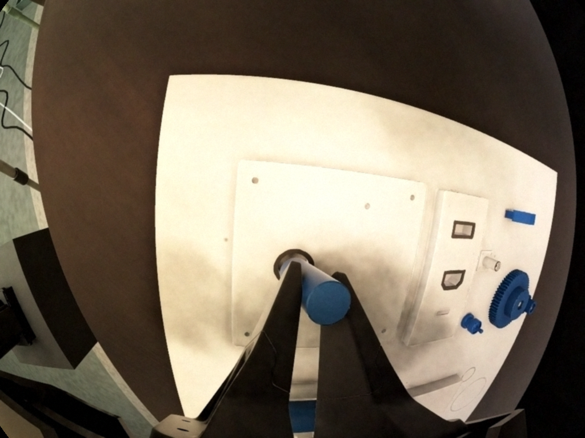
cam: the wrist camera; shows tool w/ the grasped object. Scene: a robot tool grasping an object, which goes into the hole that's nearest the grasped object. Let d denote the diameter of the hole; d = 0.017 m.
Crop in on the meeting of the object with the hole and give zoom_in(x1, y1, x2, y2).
zoom_in(220, 240, 360, 380)
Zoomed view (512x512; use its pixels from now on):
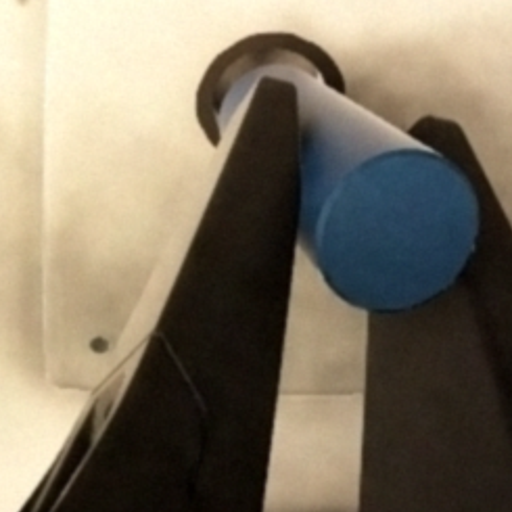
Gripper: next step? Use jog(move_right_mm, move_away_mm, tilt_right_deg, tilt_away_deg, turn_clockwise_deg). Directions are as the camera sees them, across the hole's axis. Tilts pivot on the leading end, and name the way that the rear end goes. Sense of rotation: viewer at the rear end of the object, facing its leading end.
jog(0.3, 0.1, -9, 7, 0)
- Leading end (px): (274, 119)
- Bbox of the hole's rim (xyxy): [212, 48, 327, 155]
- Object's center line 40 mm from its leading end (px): (368, 205)
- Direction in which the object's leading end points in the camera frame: [-0.23, -0.01, 0.97]
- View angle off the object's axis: 19°
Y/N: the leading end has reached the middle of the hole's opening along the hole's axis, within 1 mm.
No
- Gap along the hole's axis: 7 mm
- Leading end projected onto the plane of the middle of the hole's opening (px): (268, 103)
